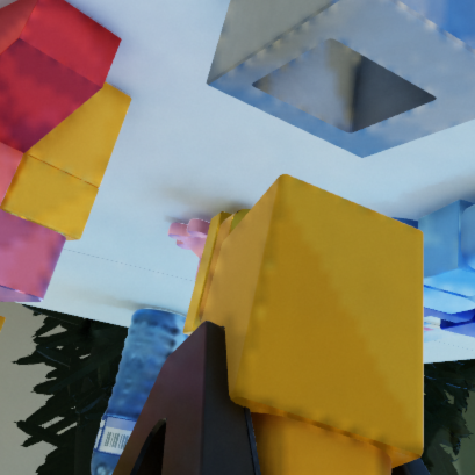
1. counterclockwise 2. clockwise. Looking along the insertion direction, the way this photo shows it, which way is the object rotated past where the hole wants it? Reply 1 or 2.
1
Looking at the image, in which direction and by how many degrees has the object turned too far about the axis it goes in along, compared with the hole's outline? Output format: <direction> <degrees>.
counterclockwise 12
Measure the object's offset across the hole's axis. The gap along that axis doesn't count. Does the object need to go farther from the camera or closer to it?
Farther from the camera, by 1.9 mm.
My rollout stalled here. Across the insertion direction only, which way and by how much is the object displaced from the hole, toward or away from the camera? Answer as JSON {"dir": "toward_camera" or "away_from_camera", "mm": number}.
{"dir": "toward_camera", "mm": 1.9}
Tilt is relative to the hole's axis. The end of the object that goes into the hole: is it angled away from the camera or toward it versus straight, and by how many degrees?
Away from the camera, 15°
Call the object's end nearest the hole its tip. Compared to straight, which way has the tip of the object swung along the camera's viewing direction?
Away from the camera
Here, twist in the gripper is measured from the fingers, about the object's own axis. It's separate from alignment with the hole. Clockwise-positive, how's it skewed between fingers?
-10°
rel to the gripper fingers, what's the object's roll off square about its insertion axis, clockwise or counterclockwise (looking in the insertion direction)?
counterclockwise
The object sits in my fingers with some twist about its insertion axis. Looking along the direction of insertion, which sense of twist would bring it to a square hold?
Clockwise
